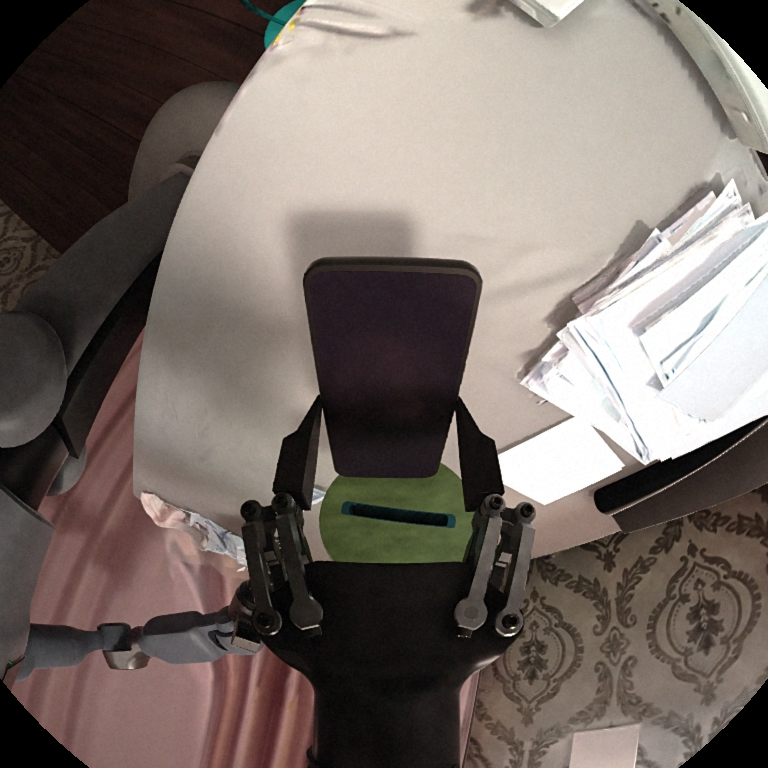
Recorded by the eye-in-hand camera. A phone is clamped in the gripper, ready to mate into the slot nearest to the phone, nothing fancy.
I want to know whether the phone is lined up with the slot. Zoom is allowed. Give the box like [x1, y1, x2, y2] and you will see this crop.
[210, 260, 600, 650]
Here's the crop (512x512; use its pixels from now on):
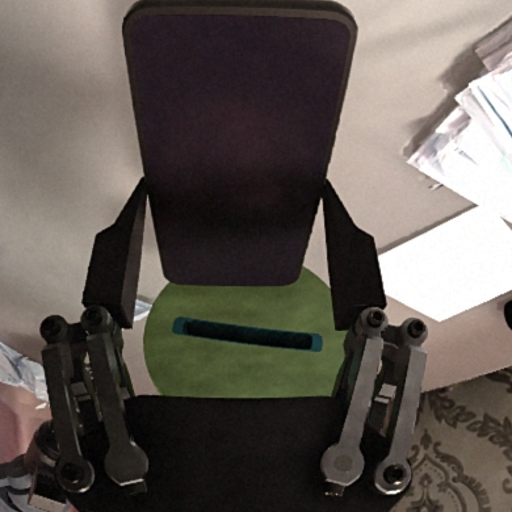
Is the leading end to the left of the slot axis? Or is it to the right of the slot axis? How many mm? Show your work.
Leading end at (231, 280), slot at (247, 335)
Gap along the axis ≈ 21.3 mm
Pushed straight in, it lands at (231, 299)
Its miss has a component of 16.4 px left
Scale that way ≈ 1.82 px/mm
Offset = 16.4 / 1.82 = 9.0 mm
Final answer: Left, 9.0 mm
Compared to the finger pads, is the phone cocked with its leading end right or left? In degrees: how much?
Left, 1 degree
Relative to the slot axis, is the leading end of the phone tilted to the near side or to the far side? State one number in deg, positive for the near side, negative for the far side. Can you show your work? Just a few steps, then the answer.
If it were straight, the phone would be seen about 31° from end-on
It's seen about 30° from end-on
Its rear end leans 31 - 30 = 1° to the near side, so its leading end points to the far side
Final answer: -1
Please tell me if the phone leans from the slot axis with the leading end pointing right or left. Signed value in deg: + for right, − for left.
-2
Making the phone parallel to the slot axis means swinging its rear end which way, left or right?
Left
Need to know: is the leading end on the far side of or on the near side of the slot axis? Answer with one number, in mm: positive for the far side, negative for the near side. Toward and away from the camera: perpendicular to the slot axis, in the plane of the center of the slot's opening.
22.2
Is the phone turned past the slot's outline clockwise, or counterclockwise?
counterclockwise
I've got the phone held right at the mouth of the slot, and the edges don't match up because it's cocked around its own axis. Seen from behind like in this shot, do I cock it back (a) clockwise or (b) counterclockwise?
a
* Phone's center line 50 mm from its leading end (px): (233, 223)
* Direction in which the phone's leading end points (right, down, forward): [-0.01, 0.71, 0.70]
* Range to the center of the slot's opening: 24.2 cm
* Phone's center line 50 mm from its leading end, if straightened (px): (230, 222)
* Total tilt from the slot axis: 2 degrees
